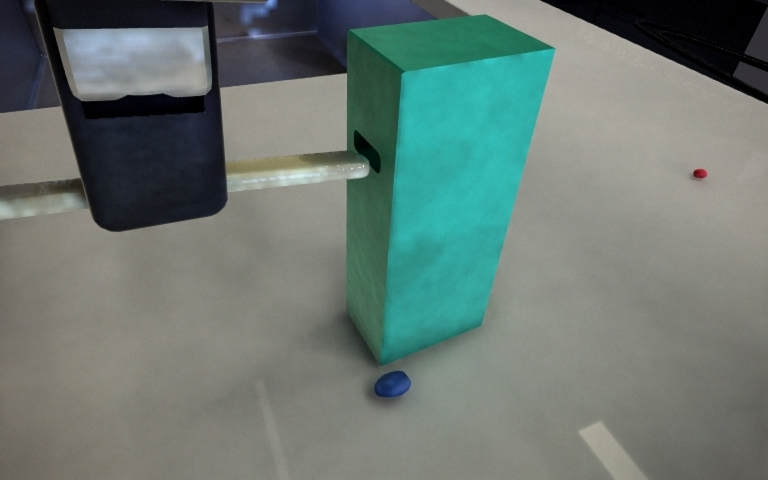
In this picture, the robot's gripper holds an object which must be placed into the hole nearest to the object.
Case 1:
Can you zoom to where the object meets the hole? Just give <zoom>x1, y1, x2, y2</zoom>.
<zoom>200, 70, 430, 300</zoom>
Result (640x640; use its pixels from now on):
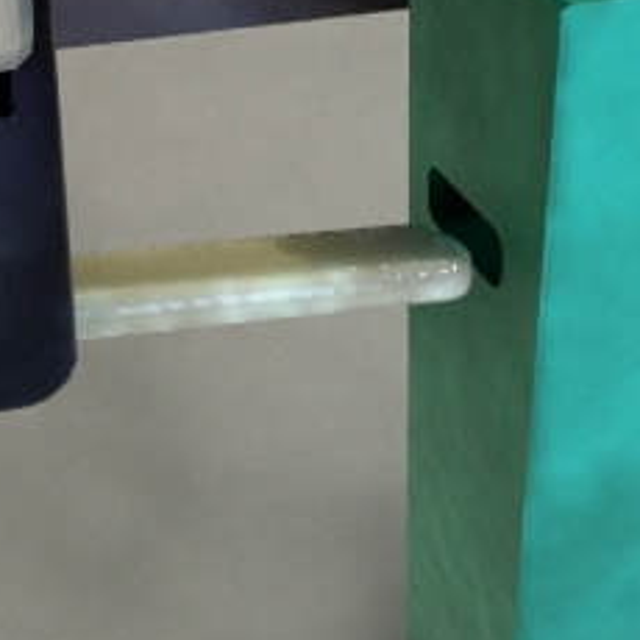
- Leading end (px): (461, 256)
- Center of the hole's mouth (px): (463, 226)
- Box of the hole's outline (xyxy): [427, 167, 502, 287]
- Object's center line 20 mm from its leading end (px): (219, 280)
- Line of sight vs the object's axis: 66°
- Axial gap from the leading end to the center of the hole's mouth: 1.3 mm
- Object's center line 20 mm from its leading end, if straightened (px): (222, 310)
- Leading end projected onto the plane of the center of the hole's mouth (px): (476, 253)
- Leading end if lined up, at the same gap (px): (449, 229)

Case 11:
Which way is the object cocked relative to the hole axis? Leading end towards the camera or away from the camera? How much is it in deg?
Away, 2°

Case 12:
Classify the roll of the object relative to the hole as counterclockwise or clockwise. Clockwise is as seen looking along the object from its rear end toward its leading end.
Counterclockwise

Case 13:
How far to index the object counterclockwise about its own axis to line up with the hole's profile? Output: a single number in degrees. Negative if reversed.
-12

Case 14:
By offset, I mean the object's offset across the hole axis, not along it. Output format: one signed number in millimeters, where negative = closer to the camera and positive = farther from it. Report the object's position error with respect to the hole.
-1.4

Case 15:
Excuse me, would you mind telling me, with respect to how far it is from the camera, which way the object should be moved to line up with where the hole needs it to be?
Farther from the camera

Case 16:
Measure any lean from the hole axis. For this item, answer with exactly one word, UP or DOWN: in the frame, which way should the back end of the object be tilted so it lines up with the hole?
DOWN

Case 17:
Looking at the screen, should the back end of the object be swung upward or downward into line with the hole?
downward
